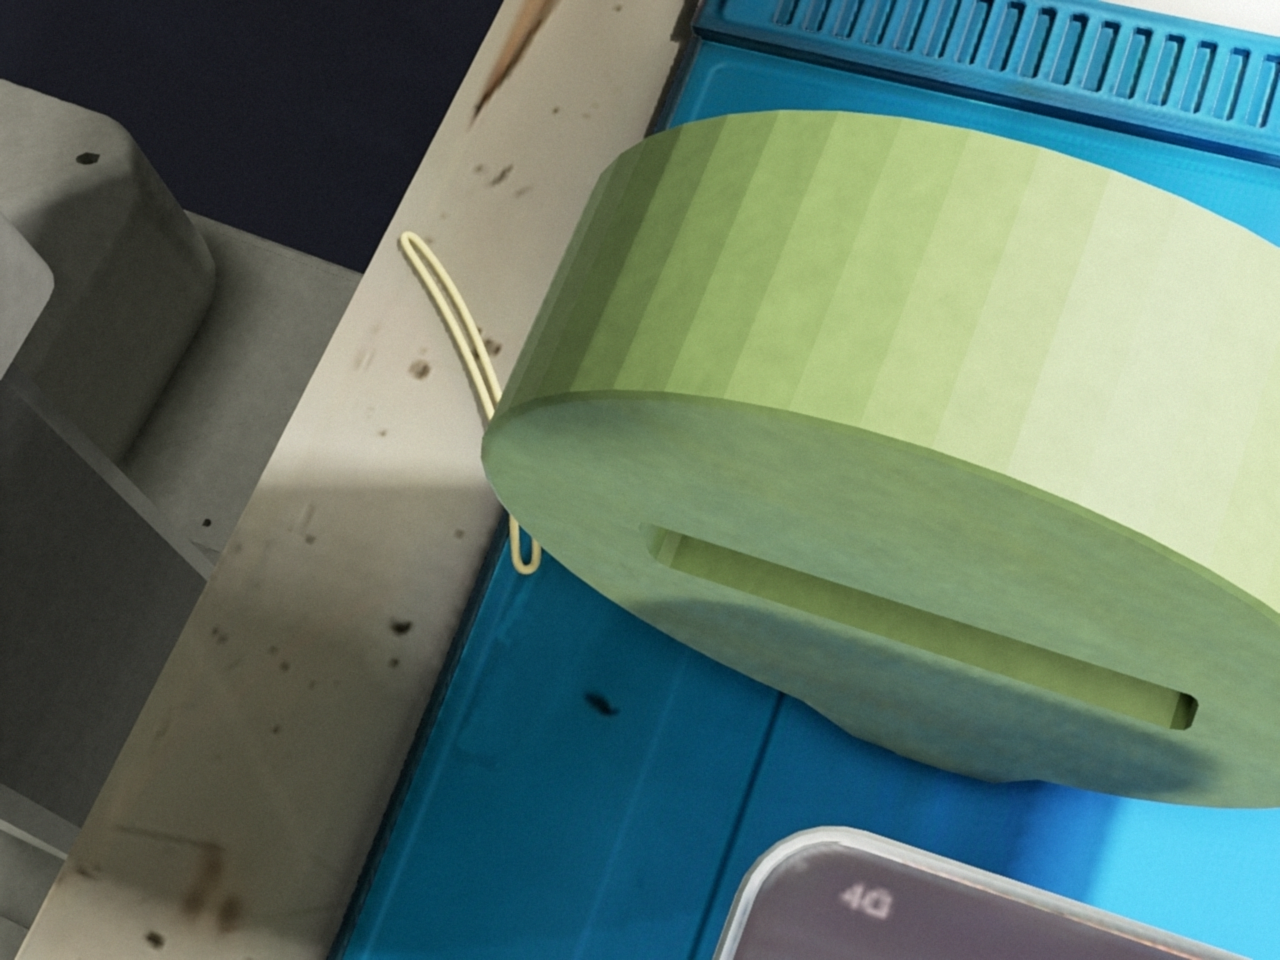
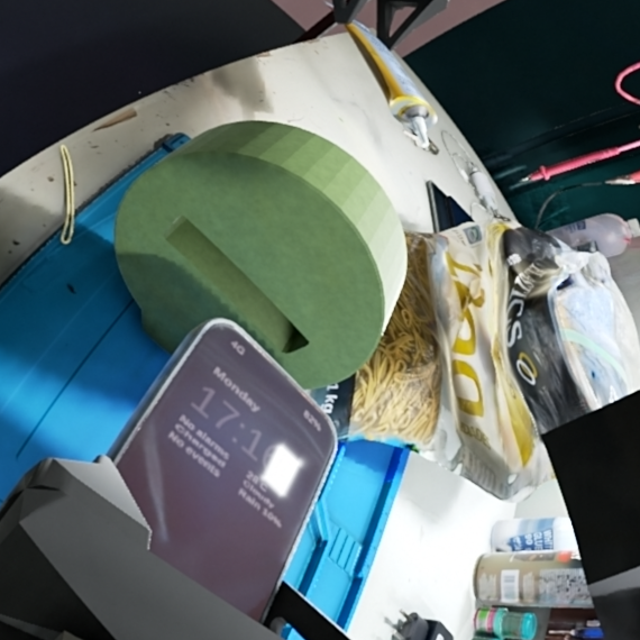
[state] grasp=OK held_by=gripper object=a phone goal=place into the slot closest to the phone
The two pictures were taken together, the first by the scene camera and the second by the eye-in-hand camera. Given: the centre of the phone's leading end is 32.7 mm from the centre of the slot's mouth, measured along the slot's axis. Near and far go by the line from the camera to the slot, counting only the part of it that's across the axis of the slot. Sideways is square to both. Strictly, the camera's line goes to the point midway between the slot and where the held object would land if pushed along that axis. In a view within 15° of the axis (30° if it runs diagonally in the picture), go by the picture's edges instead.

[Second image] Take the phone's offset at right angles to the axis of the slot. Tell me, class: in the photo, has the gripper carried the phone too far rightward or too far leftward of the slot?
It has carried it too far rightward.

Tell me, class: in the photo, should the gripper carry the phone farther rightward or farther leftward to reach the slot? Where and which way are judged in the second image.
It should carry it farther leftward.

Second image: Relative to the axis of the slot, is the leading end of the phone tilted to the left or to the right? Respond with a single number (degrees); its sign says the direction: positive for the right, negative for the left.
-1

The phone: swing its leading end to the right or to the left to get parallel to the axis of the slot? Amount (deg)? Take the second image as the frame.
1° right

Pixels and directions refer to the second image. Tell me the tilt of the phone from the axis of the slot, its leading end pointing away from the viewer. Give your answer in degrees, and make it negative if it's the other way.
1

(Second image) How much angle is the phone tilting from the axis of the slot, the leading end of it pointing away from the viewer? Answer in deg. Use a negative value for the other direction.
1

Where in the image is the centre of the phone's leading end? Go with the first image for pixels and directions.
[1057, 901]

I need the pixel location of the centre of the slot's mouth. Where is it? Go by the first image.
[909, 625]

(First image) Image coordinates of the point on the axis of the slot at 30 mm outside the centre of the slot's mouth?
[837, 825]

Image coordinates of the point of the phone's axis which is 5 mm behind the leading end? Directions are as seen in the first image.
[1046, 939]

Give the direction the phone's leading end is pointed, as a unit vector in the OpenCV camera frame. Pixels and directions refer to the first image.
[0.35, -0.88, 0.33]

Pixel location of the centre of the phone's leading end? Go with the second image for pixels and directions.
[277, 375]

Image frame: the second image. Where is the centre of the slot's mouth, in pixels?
[237, 287]

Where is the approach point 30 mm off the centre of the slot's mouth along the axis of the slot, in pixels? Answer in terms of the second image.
[205, 329]

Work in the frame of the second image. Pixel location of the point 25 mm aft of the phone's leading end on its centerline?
[252, 421]

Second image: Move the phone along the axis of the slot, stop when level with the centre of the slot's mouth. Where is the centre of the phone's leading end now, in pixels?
[306, 324]

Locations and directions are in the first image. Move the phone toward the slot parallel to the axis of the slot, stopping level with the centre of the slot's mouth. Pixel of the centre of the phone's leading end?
[1133, 663]

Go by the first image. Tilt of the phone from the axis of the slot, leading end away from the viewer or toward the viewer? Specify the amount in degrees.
1° away
